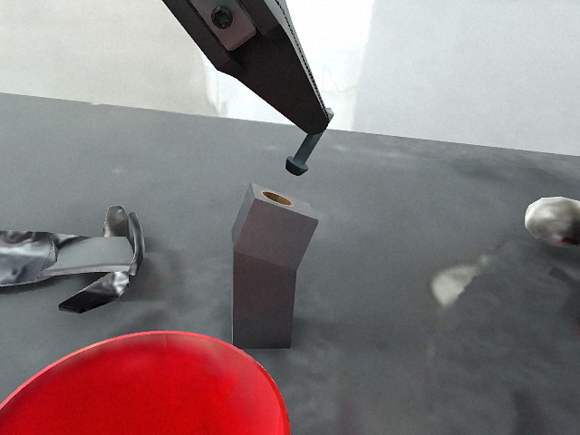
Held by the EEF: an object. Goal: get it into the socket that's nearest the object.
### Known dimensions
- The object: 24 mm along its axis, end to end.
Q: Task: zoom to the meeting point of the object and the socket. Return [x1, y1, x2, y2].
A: [230, 70, 380, 220]
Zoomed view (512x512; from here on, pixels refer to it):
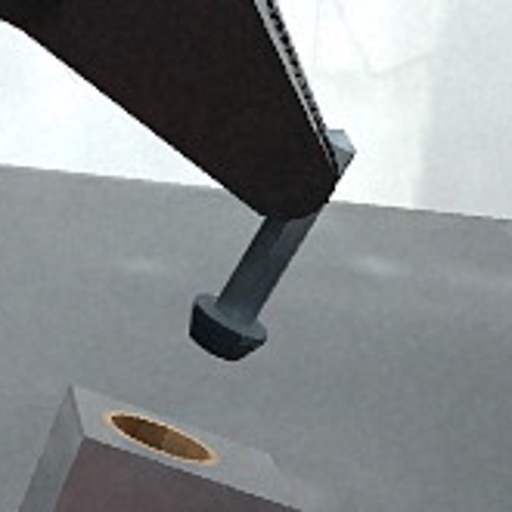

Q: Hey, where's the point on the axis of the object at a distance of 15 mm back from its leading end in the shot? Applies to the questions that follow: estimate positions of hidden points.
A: (293, 212)

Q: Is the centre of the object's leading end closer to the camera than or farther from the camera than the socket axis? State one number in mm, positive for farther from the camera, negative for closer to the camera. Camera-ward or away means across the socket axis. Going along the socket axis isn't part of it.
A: 5

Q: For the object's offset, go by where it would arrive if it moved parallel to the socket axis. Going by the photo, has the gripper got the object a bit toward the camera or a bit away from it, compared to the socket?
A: A bit away from the camera, 5 mm.

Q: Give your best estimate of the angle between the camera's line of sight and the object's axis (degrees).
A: 71

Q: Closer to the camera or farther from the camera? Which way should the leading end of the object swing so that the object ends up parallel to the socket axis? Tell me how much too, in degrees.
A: 9° closer

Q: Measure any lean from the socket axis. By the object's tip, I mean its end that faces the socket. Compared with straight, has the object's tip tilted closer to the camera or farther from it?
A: Farther from the camera.

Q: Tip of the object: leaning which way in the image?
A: Left

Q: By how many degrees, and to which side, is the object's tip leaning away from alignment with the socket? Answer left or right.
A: 7 degrees, left

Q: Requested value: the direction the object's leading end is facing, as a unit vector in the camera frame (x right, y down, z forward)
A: [-0.48, 0.78, 0.40]

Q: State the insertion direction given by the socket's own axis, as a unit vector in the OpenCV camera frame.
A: [-0.38, 0.88, 0.27]

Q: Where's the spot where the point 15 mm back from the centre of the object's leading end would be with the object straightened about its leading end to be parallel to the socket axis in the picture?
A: (275, 199)

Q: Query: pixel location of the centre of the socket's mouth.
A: (161, 437)

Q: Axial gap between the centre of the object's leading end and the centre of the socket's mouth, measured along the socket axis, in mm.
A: 9 mm

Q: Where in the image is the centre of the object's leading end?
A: (212, 349)

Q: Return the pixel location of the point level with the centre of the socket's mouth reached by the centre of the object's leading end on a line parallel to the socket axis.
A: (177, 431)
